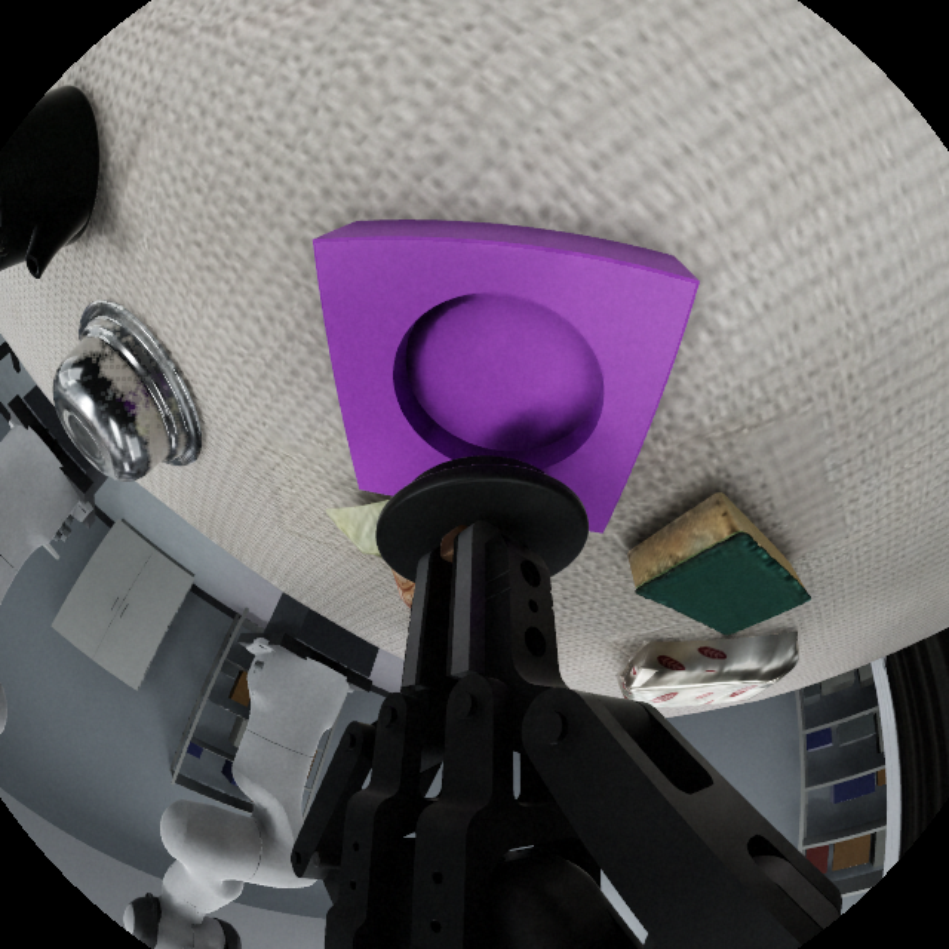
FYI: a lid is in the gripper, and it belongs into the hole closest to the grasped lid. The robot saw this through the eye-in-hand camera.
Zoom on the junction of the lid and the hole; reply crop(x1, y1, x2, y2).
crop(260, 230, 770, 740)
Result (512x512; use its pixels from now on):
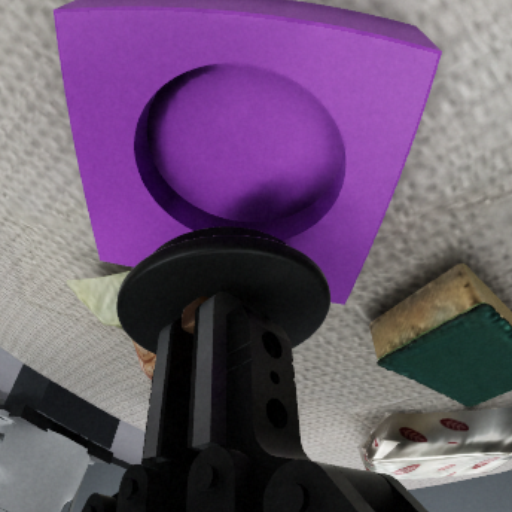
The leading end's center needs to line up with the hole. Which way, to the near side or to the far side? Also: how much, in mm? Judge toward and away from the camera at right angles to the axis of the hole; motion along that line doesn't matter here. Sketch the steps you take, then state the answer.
Leading end at [222, 284], hole at [236, 166]
Gap along the axis ≈ 22.1 mm
Pushed straight in, it lands at [234, 233]
Its miss has a component of 65.5 px to the far side
Scale that way ≈ 2.49 px/mm
Offset = 65.5 / 2.49 = 26.3 mm
=> 26.3 mm to the near side
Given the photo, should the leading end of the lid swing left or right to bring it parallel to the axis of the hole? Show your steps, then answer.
Leading end at [222, 284]
10 mm back along its center line: [224, 313]
If it were straight, that would be at [215, 312]
The difference has a component of 8.4 px right
At about 3.6 px/mm, that's 8.4 / 3.6 = 2.3 mm
Its tail end leans asin(2.3 / 10) = 13° that way, so its leading end points left
=> right
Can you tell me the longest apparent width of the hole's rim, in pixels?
214
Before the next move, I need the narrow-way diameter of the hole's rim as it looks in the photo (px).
177
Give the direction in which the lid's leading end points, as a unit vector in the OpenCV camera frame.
[-0.04, -0.73, 0.68]
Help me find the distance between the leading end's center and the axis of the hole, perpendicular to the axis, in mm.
26.7
